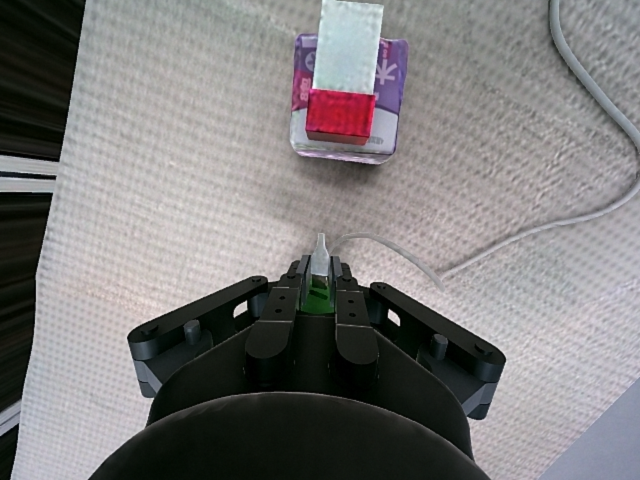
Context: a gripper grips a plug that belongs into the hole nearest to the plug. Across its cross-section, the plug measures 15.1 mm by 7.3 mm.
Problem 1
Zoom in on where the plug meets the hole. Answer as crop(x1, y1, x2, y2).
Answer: crop(290, 210, 390, 310)
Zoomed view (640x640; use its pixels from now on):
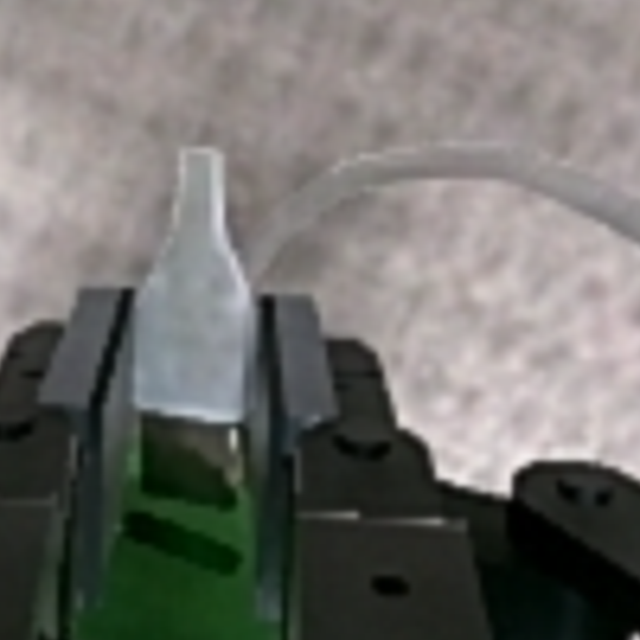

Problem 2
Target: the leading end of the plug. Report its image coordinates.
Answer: [190, 498]

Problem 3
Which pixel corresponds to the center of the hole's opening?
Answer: [179, 541]

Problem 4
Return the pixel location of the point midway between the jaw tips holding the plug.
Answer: [193, 388]

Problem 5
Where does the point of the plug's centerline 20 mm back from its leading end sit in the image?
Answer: [195, 345]

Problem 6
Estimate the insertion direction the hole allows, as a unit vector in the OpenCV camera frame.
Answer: [-0.27, 0.94, 0.22]

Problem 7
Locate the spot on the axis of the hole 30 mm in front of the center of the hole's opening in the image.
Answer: [246, 320]

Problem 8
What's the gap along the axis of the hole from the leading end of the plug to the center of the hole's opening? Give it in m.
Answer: 0.0050 m

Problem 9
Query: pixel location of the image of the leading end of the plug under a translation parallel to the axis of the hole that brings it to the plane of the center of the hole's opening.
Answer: [179, 533]

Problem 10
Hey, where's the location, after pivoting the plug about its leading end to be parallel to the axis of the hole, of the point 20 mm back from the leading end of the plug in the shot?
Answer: [234, 352]

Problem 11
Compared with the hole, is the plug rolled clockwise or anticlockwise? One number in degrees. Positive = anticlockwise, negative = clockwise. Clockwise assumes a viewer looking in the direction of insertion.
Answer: -4.8

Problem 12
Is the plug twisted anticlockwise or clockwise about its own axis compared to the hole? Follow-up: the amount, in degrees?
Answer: 4.8° clockwise

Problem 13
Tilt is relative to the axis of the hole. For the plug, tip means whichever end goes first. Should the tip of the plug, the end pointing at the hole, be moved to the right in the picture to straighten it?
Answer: No

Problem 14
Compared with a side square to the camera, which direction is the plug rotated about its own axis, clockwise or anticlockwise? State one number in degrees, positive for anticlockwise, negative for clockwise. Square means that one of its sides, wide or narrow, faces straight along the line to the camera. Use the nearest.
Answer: -19.1
